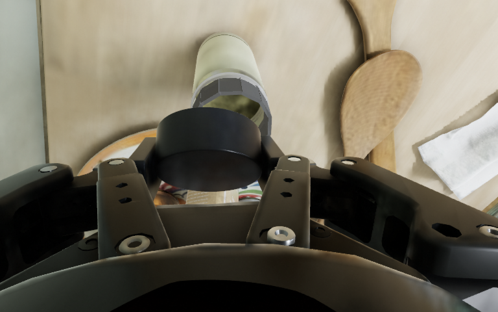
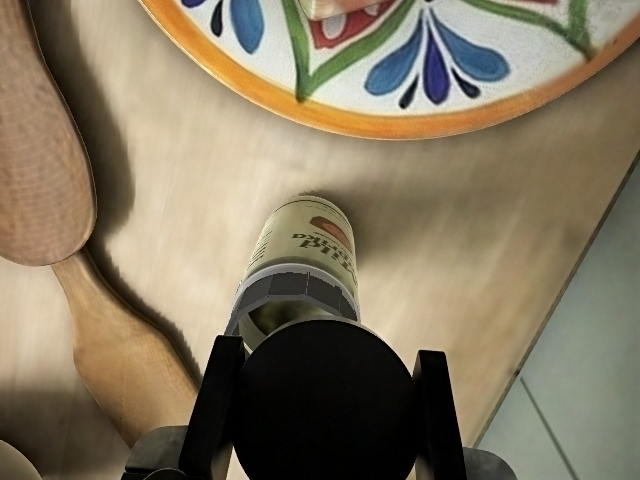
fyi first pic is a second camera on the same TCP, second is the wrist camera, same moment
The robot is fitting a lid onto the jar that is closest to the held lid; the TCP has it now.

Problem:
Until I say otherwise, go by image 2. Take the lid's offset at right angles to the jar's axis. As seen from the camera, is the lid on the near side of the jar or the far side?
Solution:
far

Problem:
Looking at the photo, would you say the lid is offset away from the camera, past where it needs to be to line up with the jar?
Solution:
Yes

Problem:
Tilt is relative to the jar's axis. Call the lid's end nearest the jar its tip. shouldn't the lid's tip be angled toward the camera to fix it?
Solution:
yes

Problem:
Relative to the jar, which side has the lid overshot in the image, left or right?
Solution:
Right
